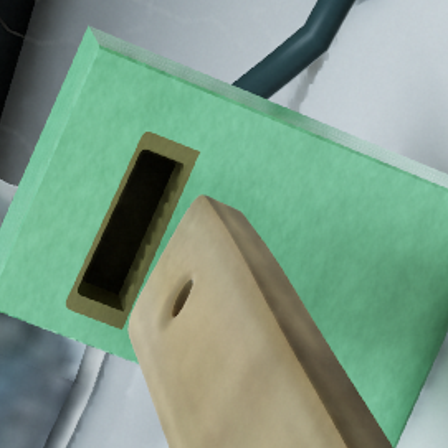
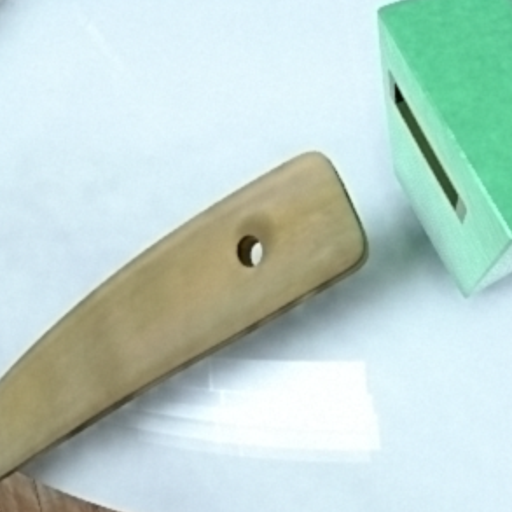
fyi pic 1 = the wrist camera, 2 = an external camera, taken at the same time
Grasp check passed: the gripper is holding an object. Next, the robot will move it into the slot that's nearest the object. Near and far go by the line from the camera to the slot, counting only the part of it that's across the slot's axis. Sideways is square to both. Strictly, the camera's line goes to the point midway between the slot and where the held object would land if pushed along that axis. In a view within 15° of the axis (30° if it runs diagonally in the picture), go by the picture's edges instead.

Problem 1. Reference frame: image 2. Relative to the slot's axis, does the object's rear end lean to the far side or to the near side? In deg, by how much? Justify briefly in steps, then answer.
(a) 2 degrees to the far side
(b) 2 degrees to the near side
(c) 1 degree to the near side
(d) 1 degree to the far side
If it were straight, the object would be seen about 90° from end-on
It's seen about 92° from end-on
Its rear end leans 92 - 90 = 2° to the far side, so its leading end points to the near side
So: a
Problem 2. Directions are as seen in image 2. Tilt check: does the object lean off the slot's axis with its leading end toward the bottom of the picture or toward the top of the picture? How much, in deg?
0 degrees
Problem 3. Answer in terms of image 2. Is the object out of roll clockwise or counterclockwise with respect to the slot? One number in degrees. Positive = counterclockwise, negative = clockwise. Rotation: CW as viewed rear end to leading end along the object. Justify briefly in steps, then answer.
Across its leading end, its midline runs from (330, 153) to (373, 248)
Matched to the slot, that would run from (330, 155) to (373, 247)
So it's rolled about 4° clockwise
So: -4
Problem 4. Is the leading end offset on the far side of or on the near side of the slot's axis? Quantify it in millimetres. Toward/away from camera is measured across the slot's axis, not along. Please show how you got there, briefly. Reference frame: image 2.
Image 2: leading end at (350, 199), slot at (423, 144)
Image 1: leading end at (178, 263), slot at (131, 229)
Let g be the gap along the axis, d the offset away from image 2's camera, and s the offset downward in image 2
s ≈ 3.2 mm
In image 2 it looks 17.4 mm out along the axis: 0.98 g + 0.21 d = 17.4
In image 1 it looks 7.5 mm out along the axis: 0.26 g + 0.89 d - 0.38 s = 7.5
Solving: g = 16.7 mm, d = 4.9 mm
So: 4.9 mm to the far side
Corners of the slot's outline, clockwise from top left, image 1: (140, 146), (188, 165), (123, 312), (75, 293)
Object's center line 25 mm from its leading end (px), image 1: (203, 314)
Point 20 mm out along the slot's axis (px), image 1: (144, 261)
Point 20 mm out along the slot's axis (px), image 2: (327, 192)
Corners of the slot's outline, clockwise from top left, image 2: (394, 80), (458, 195), (455, 211), (395, 104)
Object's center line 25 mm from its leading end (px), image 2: (243, 259)
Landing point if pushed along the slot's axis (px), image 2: (425, 161)
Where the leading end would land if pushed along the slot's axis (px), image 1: (166, 236)
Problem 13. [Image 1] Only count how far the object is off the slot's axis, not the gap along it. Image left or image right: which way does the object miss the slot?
Image right
